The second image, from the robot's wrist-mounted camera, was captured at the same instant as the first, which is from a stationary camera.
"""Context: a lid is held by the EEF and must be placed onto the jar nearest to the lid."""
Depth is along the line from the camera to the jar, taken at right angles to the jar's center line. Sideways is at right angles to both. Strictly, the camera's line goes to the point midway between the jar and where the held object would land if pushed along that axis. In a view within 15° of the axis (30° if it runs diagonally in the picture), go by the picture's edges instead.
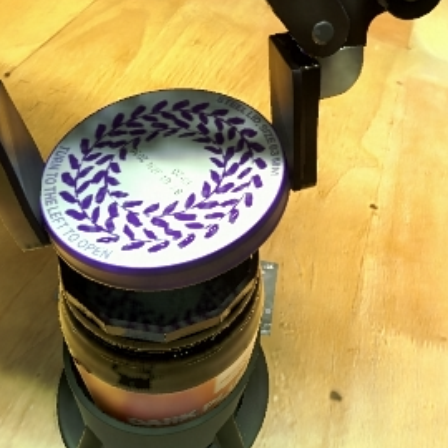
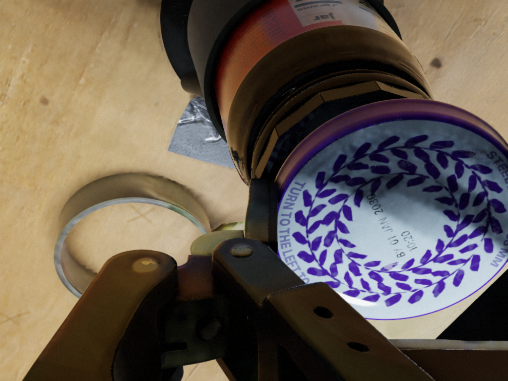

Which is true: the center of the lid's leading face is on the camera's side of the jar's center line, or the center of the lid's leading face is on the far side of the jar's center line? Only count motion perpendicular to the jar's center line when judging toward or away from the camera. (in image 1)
Far side
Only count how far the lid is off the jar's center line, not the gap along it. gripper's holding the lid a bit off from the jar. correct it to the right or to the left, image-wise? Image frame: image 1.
to the left
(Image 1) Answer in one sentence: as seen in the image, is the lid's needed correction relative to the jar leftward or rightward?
Its needed correction is leftward.
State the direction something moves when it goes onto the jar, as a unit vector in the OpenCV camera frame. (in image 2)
[-0.15, -0.58, 0.80]
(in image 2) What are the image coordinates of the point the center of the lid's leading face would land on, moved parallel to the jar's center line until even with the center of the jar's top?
(369, 170)
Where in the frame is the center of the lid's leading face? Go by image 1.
(170, 183)
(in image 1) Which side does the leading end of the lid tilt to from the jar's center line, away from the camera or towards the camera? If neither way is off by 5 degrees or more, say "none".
none
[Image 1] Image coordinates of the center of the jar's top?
(162, 237)
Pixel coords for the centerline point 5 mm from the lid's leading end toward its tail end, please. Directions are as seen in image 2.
(396, 223)
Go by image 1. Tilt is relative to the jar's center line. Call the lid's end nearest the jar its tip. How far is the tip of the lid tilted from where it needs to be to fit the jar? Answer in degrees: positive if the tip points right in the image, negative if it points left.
+9°
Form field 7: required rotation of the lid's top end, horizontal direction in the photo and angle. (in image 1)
Right, 9°
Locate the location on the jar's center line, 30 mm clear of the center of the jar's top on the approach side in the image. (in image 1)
(159, 172)
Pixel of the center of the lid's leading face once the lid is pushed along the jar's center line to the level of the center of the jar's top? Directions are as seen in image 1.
(171, 225)
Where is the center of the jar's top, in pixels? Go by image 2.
(358, 182)
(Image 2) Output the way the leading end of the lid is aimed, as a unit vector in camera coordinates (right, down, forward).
[0.01, -0.54, 0.84]
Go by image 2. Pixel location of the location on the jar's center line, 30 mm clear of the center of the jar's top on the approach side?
(391, 248)
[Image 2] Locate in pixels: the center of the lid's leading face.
(392, 212)
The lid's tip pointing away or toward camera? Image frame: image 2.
away
